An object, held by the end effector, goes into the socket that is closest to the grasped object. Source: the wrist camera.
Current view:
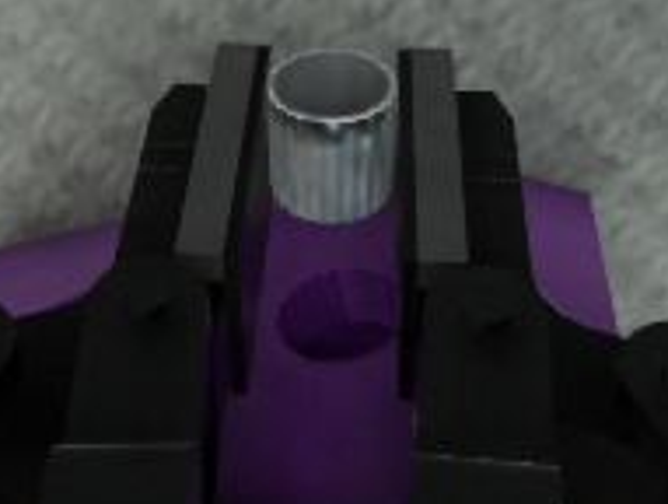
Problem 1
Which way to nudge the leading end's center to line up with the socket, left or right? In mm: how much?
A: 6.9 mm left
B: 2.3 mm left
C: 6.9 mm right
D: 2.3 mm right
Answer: B
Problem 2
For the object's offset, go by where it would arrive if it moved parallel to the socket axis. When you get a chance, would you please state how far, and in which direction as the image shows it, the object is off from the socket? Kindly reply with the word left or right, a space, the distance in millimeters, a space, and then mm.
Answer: right 2.3 mm
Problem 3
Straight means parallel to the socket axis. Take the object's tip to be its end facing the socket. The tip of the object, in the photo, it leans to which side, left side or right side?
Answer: left
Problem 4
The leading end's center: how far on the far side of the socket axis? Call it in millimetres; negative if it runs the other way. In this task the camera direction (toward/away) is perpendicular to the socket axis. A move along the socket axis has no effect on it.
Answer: 4.3
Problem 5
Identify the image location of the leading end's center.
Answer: (332, 188)
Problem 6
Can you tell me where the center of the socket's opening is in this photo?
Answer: (341, 313)
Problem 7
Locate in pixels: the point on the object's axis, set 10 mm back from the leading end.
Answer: (331, 122)
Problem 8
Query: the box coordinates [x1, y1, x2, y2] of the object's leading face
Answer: [270, 151, 393, 228]
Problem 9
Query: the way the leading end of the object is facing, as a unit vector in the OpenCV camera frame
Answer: [0.02, 0.88, 0.47]
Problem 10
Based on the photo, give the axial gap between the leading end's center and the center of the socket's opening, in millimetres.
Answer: 16.1
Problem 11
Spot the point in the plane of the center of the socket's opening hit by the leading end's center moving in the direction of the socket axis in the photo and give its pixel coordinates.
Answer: (353, 286)
